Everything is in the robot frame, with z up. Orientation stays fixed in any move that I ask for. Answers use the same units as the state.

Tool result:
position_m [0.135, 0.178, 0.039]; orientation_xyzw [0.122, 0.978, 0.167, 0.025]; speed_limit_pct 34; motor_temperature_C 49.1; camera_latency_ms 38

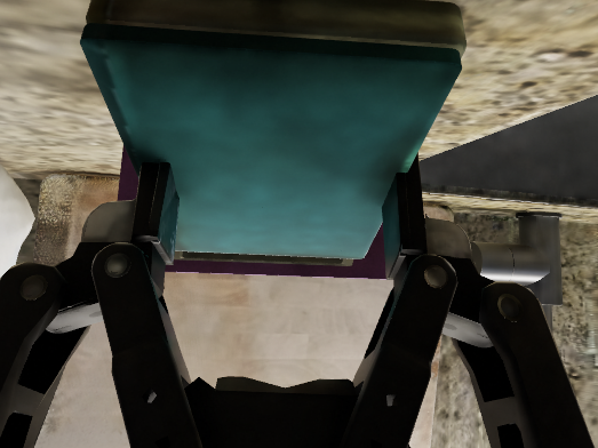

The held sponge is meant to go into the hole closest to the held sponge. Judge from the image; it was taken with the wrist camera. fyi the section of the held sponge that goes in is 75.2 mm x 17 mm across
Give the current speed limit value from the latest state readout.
34%

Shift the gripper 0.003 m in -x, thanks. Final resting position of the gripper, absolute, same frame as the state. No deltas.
[0.132, 0.178, 0.039]
